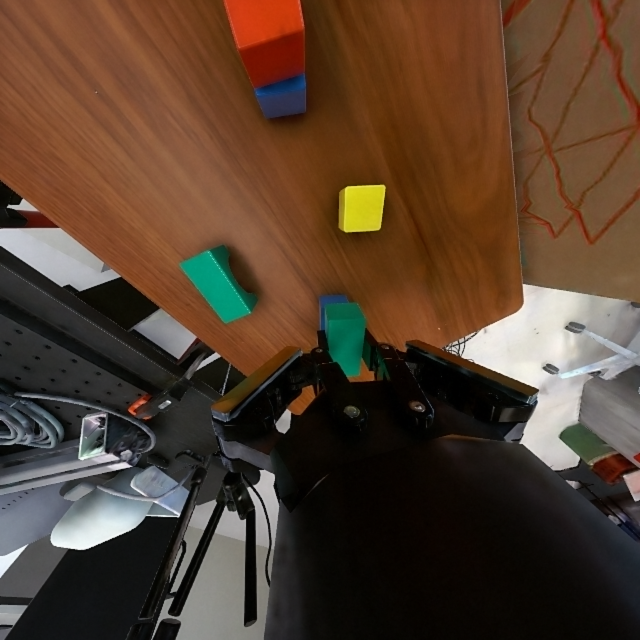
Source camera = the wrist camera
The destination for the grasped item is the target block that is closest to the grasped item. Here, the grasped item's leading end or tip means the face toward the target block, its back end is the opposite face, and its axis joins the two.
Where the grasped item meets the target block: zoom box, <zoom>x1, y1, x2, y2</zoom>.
<zoom>280, 240, 390, 350</zoom>
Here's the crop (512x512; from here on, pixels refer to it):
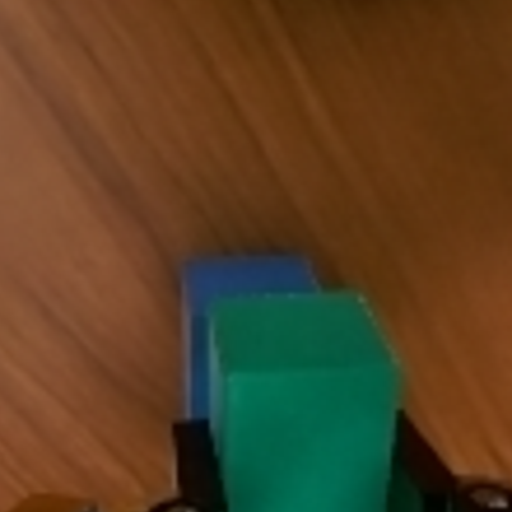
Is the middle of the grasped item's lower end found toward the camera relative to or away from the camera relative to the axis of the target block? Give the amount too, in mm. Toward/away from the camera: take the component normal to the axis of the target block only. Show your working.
Leading end at [279, 425], target block at [257, 436]
Gap along the axis ≈ 9.7 mm
Pushed straight on, it lands at [272, 400]
Its miss has a component of 31.2 px toward the camera
Scale that way ≈ 3.89 px/mm
Offset = 31.2 / 3.89 = 8.0 mm
=> toward, 8.0 mm
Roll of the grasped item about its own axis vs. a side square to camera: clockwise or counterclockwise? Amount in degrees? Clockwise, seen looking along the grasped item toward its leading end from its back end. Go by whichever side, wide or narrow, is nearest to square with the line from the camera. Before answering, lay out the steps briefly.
Across its leading end, its midline runs from [208, 428] to [349, 422]
Square to the camera, that would run from [210, 442] to [348, 407]
So it's rolled about 14° clockwise
=> clockwise, 14 degrees
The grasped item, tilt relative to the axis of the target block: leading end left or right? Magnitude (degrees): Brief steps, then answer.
Leading end at [279, 425]
20 mm back along its center line: [295, 486]
If it were straight, that would be at [295, 485]
The difference has a component of 1.1 px left
At about 5.51 px/mm, that's 1.1 / 5.51 = 0.2 mm
Its back end leans asin(0.2 / 20) = 1° that way, so its leading end points right
=> right, 1 degree
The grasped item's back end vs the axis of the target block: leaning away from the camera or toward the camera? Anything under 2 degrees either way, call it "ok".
ok
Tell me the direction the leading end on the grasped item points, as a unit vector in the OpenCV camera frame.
[-0.05, -0.51, 0.86]
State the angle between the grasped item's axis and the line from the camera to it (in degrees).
35 degrees
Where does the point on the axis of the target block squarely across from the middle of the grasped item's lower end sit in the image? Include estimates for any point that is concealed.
[263, 462]
